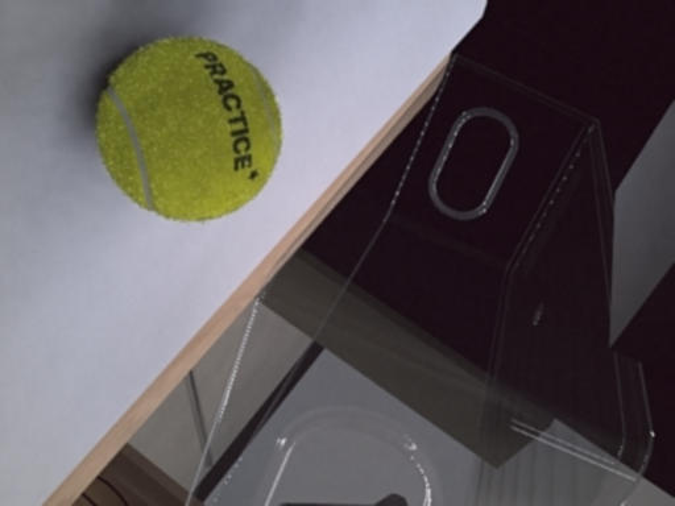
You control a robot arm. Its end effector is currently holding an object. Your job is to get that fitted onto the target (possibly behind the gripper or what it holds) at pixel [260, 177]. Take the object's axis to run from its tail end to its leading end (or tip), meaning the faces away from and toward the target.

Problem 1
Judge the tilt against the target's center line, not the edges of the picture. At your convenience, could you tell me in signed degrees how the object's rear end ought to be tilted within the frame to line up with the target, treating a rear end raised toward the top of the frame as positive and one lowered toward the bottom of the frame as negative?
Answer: -9°
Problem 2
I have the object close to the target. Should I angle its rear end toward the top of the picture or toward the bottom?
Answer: Bottom
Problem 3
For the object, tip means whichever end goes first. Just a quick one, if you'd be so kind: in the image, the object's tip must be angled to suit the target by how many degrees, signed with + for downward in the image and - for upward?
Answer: -9°
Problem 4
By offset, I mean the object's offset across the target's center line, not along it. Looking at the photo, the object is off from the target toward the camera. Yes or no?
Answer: No
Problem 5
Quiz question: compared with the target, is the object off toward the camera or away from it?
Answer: Away from it
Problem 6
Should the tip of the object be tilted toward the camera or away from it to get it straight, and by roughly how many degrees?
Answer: Away from the camera, 8°
